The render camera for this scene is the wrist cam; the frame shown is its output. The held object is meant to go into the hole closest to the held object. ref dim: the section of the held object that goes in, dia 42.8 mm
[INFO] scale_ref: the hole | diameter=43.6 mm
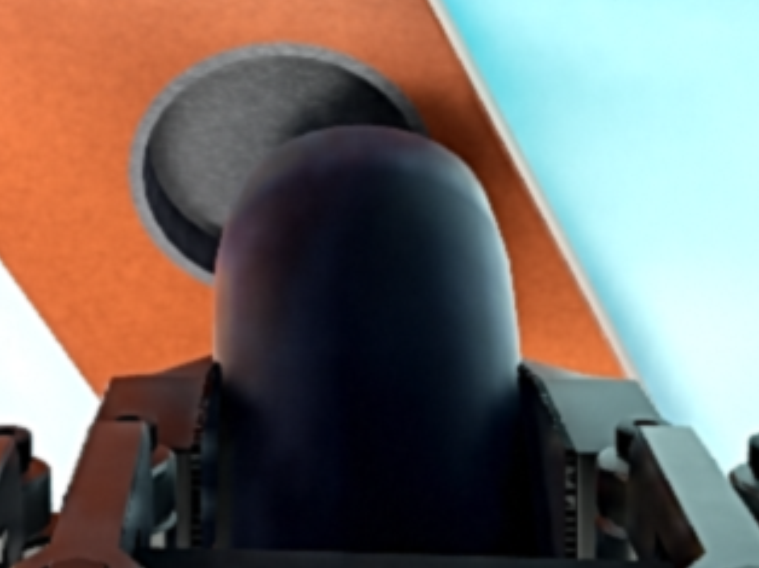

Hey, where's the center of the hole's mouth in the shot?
(282, 177)
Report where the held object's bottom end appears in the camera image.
(358, 218)
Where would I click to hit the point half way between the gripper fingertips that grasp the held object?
(363, 376)
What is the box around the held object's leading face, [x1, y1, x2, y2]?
[230, 119, 488, 308]
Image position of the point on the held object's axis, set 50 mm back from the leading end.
(371, 484)
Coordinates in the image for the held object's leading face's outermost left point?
(229, 219)
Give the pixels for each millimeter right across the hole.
6.4
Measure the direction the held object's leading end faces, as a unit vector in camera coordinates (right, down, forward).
[0.03, -0.57, 0.82]
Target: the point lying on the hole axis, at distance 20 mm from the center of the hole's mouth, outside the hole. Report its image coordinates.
(279, 253)
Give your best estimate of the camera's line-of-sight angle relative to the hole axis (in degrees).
33°
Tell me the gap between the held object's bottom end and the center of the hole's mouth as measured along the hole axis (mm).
2.6 mm
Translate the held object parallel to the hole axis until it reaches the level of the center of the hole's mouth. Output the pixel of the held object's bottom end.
(357, 209)
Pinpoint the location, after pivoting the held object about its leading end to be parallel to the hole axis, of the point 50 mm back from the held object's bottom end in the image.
(369, 443)
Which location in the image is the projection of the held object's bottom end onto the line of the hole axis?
(281, 187)
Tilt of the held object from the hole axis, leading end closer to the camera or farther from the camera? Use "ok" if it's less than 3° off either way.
closer
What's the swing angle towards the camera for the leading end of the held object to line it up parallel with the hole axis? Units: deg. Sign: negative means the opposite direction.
-9
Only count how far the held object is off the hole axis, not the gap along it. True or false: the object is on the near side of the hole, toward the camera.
False
